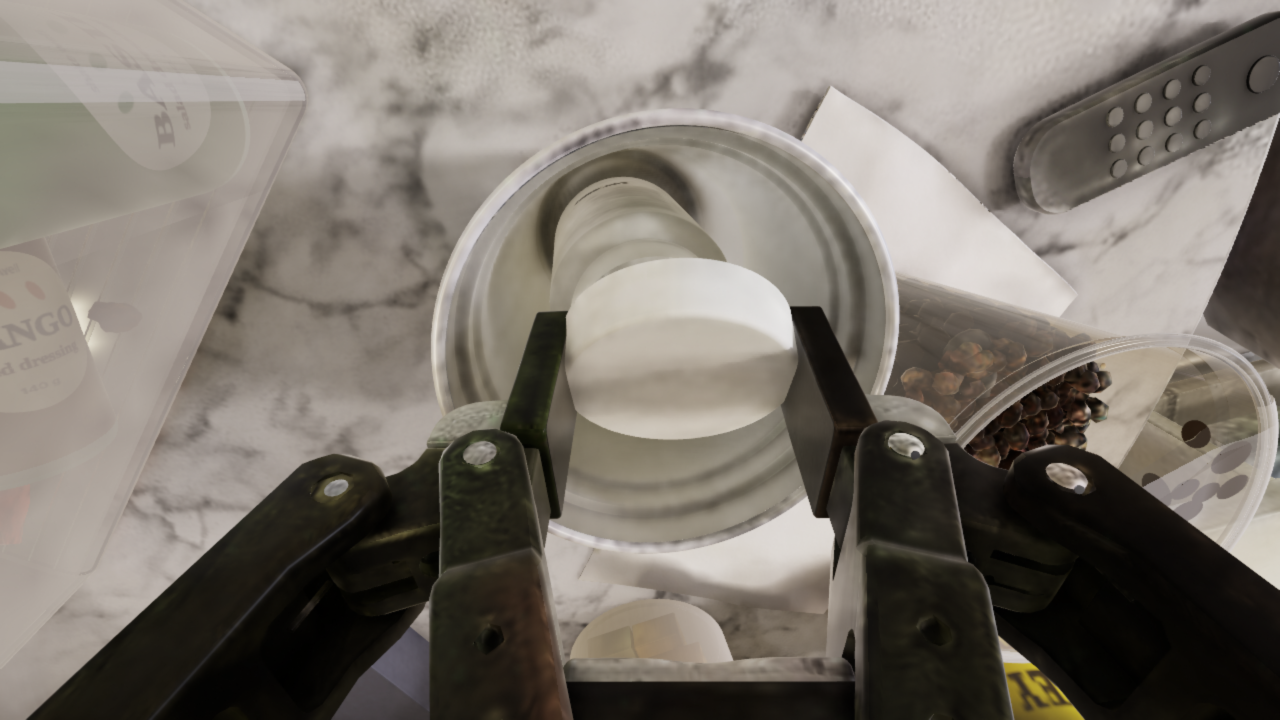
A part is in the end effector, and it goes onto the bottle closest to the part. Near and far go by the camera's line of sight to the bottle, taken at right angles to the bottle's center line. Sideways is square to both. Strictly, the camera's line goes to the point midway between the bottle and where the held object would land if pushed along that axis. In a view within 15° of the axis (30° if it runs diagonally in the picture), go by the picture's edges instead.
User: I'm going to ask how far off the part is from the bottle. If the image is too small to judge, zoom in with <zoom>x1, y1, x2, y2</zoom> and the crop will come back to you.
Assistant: <zoom>390, 70, 870, 550</zoom>
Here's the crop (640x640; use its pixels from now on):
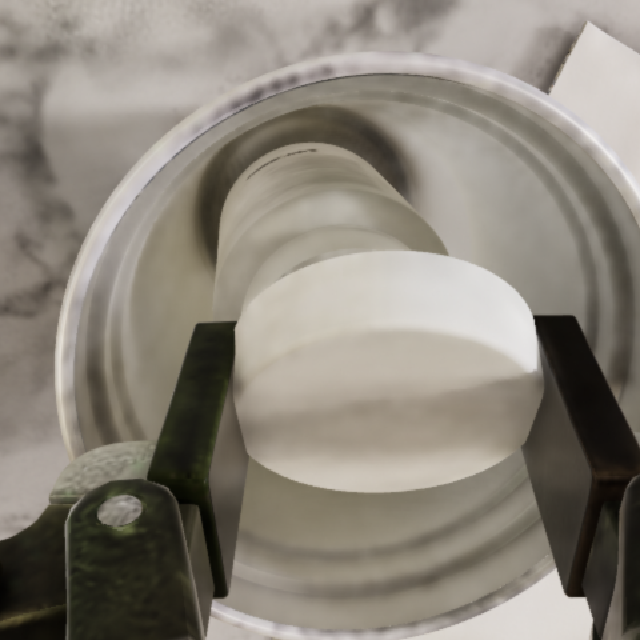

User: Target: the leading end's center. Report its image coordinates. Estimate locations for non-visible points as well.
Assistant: [382, 353]

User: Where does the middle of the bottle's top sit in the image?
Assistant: [352, 357]

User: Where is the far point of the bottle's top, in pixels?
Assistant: [388, 446]

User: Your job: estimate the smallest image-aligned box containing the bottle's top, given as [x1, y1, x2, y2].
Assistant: [242, 249, 461, 452]

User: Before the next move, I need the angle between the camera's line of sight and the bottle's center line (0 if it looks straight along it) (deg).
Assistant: 24

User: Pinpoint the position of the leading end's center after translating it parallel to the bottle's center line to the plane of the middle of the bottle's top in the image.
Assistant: [363, 312]

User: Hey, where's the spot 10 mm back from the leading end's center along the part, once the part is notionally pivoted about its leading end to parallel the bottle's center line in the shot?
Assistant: [393, 379]

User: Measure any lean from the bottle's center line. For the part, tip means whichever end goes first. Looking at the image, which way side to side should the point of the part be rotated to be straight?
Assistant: Left

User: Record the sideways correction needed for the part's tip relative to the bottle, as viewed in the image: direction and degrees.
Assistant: Left, 15°

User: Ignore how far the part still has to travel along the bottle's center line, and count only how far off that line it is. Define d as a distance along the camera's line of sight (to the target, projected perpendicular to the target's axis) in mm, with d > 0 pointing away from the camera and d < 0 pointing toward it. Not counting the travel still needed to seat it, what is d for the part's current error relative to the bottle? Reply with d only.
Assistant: -7

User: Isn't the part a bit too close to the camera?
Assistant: Yes

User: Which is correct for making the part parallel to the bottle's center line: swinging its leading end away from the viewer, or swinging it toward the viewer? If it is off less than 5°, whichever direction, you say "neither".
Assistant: away

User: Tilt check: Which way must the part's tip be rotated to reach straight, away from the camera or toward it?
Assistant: The tip must be rotated 28° away from the camera.
